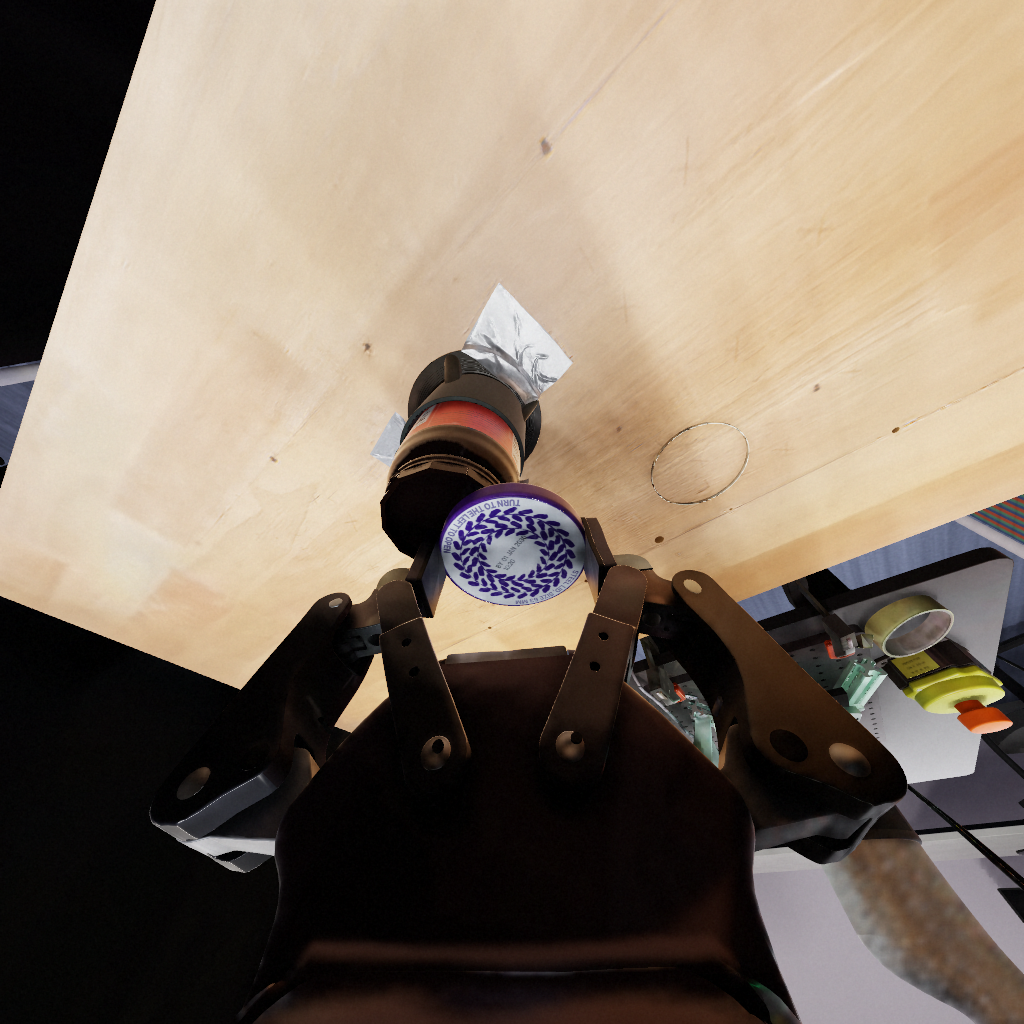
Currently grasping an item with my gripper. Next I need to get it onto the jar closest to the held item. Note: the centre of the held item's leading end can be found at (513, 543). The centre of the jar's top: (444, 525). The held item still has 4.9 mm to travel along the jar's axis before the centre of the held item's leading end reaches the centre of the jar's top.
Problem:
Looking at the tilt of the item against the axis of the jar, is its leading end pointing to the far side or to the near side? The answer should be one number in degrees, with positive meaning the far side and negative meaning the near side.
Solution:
+1
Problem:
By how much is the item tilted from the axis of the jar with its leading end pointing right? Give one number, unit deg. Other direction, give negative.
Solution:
0
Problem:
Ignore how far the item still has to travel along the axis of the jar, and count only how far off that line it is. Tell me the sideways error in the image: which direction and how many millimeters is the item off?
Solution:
Right, 33 mm
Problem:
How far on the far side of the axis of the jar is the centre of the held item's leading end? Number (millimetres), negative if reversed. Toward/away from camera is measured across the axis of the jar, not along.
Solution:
+1
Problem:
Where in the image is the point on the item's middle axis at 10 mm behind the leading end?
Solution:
(513, 558)
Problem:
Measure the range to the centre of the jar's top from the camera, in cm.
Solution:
15.3 cm
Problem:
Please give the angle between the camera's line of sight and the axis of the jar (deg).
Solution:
40°
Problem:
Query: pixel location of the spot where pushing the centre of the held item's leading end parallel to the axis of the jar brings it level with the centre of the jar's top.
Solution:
(513, 536)
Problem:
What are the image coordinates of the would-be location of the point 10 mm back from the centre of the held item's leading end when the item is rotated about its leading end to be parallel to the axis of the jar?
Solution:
(513, 558)
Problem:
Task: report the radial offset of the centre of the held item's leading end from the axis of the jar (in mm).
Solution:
33 mm
